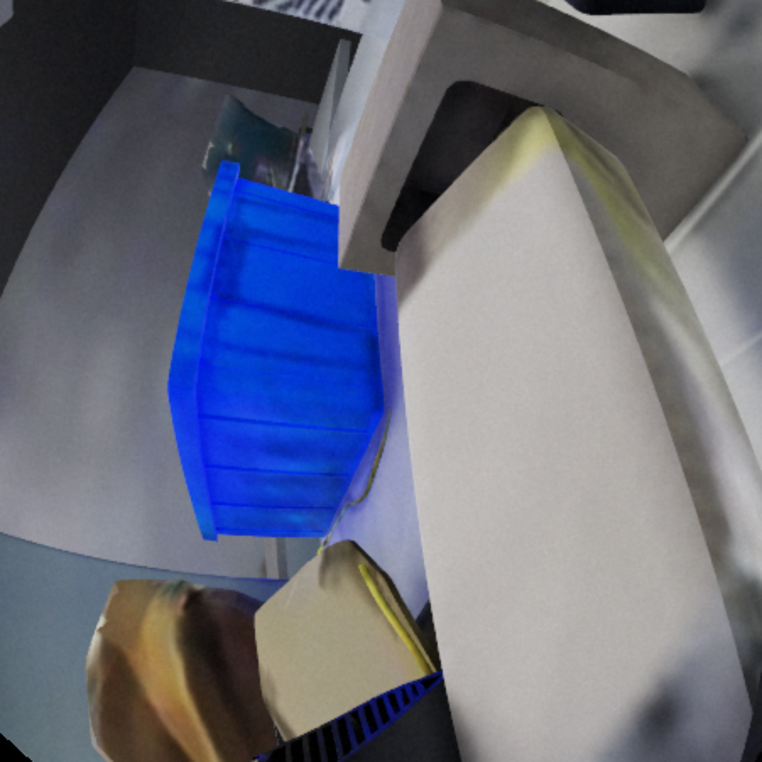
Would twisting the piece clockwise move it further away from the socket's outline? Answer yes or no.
Yes
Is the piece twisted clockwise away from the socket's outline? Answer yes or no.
Yes
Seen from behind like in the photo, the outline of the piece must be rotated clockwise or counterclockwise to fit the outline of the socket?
counterclockwise
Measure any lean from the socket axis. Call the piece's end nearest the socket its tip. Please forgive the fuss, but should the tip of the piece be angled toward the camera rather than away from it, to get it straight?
No
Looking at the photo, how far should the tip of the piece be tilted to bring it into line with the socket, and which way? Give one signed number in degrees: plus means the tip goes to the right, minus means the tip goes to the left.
-2.4°
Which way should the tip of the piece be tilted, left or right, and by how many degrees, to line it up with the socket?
Left, 2.4 degrees
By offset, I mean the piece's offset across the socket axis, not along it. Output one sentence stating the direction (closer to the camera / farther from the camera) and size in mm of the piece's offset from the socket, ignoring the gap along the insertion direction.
The piece is 2 mm closer to the camera.
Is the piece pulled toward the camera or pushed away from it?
pulled
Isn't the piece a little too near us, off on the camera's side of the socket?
Yes
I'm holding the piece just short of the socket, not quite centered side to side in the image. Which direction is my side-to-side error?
Rightward.
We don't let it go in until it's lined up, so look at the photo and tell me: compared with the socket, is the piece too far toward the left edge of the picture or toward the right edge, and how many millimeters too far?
Toward the right edge, 8 mm
